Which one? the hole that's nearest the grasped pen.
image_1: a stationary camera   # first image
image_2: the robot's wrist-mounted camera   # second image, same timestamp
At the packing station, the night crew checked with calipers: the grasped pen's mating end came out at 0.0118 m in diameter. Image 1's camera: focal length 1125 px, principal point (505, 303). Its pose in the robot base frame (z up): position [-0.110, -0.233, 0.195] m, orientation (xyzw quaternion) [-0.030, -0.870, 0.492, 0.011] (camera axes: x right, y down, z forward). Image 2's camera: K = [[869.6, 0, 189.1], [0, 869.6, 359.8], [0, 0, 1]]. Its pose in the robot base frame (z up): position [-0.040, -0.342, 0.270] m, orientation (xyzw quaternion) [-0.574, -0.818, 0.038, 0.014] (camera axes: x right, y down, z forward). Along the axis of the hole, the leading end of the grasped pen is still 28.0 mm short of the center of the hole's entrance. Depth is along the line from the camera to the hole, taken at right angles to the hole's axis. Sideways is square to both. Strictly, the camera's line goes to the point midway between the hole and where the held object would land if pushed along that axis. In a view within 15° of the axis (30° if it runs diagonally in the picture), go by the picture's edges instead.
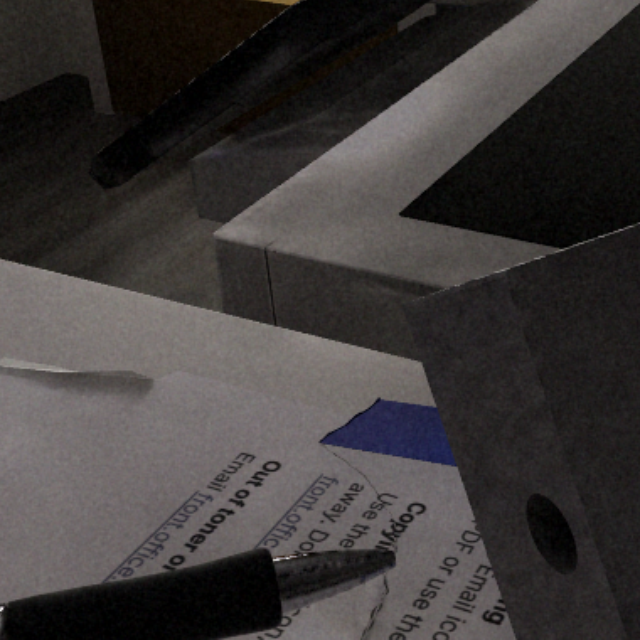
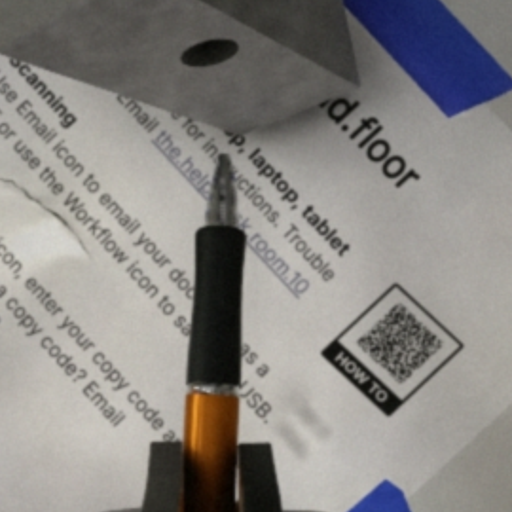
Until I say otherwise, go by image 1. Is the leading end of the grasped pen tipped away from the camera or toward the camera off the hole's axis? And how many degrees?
8° toward
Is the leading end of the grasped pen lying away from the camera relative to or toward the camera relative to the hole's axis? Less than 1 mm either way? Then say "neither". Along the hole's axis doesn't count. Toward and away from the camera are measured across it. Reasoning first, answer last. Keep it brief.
Image 1: leading end at (394, 558), hole at (551, 534)
Image 2: leading end at (224, 155), hole at (209, 53)
Let g be the gap along the axis, d the offset away from image 1's camera, and s the offset downward in image 1
s ≈ -7.0 mm
In image 1 it looks 22.9 mm out along the axis: 0.9 g + 0.44 d + 0.01 s = 22.9
In image 2 it looks -1.1 mm across the axis (right is positive): -0.73 d + 0.68 s = -1.1
Solving: g = 28.0 mm, d = -5.0 mm
Final answer: toward
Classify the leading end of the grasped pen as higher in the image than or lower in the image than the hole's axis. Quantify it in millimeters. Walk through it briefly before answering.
Leading end at (394, 558), hole at (551, 534)
Gap along the axis ≈ 28.0 mm
Pushed straight in, it lands at (545, 488)
Its miss has a component of 43.6 px up in the image
Scale that way ≈ 6.2 px/mm
Offset = 43.6 / 6.2 = 7.0 mm
Final answer: 7.0 mm higher
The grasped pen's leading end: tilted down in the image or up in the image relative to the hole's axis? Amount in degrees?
12° down
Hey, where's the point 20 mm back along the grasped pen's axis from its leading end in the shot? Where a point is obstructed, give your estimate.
(260, 589)
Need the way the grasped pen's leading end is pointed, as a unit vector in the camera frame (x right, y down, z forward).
[0.94, -0.15, 0.32]
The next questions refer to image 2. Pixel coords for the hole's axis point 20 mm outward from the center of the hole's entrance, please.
(225, 132)
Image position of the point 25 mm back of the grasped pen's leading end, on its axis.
(219, 261)
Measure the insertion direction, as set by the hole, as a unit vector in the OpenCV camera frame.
[-0.19, -0.98, 0.08]
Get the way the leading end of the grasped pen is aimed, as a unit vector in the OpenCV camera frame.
[0.05, -0.99, 0.12]
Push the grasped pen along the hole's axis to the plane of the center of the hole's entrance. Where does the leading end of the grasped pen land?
(202, 39)
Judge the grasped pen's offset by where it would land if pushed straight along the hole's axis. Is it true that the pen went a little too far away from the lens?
No
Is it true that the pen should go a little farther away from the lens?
Yes
